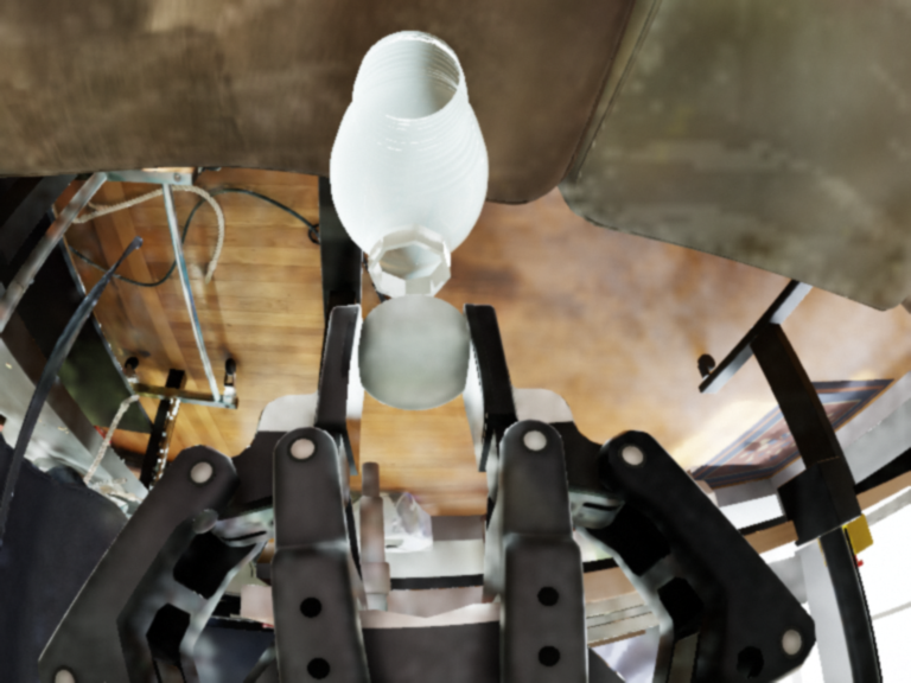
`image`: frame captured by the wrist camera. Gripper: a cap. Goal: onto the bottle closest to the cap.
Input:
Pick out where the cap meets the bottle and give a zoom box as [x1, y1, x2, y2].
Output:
[340, 190, 550, 400]
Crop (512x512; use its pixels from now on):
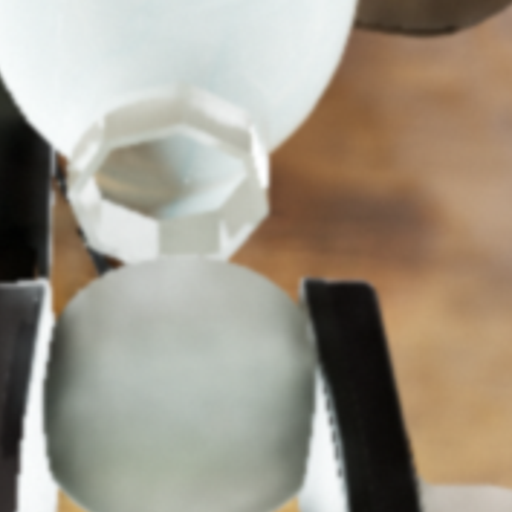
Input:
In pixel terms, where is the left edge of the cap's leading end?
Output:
[44, 374]
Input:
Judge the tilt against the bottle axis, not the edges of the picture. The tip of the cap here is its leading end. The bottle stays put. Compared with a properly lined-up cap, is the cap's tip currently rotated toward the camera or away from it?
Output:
The tip is rotated 13° away from the camera.
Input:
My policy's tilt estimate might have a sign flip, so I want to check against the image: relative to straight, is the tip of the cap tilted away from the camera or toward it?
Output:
The tip is tilted away from the camera.
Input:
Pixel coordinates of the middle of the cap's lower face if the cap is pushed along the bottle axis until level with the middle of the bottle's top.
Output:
[175, 213]
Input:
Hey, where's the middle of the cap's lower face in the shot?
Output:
[181, 370]
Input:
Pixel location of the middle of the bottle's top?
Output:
[168, 203]
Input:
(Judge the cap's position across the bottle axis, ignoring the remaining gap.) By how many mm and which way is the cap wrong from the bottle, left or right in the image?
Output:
0.8 mm right
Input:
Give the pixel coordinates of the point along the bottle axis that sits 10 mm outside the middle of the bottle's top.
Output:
[170, 262]
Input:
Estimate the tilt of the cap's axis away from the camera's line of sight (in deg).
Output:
38°
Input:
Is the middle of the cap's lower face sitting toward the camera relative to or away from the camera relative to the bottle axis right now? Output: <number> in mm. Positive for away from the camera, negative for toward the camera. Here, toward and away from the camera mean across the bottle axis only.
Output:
+1.7
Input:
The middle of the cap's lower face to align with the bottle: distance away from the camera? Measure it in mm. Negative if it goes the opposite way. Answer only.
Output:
-1.7
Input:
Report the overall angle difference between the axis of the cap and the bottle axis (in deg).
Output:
13°
